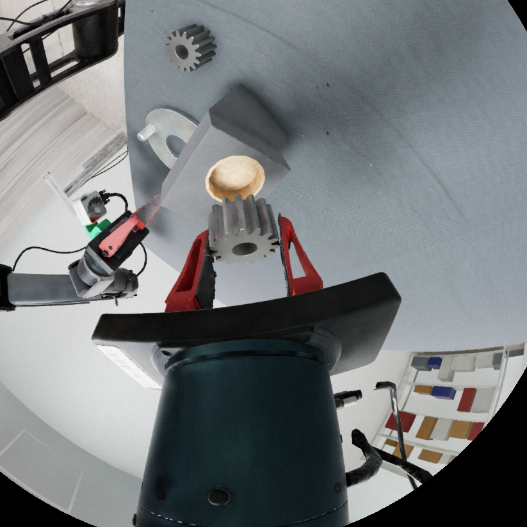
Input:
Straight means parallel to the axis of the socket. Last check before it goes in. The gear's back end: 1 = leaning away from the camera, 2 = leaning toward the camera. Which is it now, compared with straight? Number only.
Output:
1
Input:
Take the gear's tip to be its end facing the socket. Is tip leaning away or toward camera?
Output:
toward
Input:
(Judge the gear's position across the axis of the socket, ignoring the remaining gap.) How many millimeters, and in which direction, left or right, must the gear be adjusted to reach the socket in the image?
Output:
3.0 mm, right
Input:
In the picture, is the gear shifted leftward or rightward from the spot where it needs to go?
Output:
It's shifted leftward.
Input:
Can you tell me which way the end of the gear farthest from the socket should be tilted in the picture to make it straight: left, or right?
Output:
Right
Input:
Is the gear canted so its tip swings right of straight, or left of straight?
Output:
Right
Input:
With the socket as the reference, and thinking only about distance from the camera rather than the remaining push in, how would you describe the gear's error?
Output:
Closer to the camera than the target
